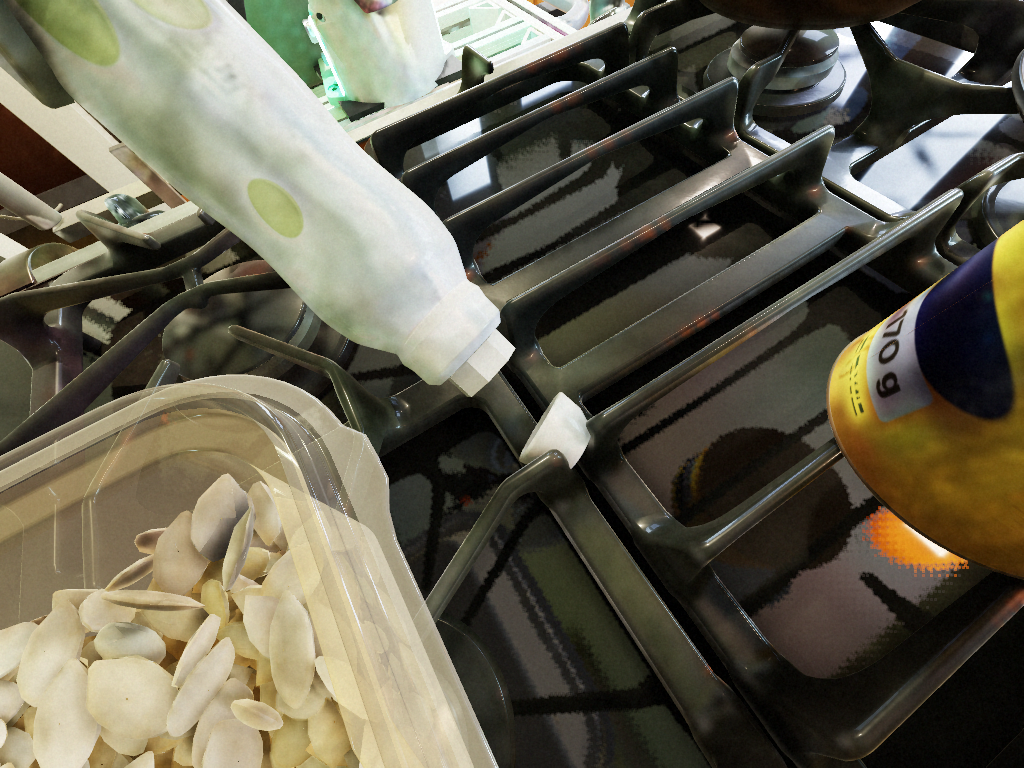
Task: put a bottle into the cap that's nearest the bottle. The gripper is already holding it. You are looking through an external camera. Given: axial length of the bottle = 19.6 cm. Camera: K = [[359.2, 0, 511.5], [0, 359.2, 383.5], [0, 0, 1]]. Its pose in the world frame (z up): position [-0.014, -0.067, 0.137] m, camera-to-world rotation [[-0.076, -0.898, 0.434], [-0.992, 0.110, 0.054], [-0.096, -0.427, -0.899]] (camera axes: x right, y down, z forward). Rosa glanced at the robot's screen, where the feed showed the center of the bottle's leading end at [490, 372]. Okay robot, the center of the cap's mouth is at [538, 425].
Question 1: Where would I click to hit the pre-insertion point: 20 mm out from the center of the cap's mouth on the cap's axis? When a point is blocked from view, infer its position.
[496, 399]

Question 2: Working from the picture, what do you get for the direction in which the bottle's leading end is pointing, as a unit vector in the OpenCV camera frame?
[0.71, 0.68, 0.19]

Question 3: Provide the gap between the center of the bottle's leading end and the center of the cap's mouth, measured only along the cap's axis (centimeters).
2.62

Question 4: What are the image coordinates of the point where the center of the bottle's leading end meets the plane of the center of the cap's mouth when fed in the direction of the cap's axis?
[550, 409]

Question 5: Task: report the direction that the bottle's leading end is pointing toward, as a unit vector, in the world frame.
[-0.58, -0.62, -0.53]

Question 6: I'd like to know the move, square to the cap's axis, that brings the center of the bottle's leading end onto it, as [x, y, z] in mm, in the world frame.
[-2.3, 4.9, -10.7]

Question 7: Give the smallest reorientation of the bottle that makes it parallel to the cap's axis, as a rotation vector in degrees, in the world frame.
[-16, 9, 7]

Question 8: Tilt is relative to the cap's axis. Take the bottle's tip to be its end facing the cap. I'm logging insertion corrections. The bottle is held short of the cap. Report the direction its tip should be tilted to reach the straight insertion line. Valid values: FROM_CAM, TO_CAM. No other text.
TO_CAM

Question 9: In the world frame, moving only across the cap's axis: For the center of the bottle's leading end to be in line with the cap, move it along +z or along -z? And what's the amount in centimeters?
1.07 cm -z

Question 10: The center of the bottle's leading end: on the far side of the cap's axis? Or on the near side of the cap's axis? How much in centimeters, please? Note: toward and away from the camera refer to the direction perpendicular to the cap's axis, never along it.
Hard to tell from this view: somewhere between 1.40 cm to the near side and 1.10 cm to the far side. A closer look or another angle would help.
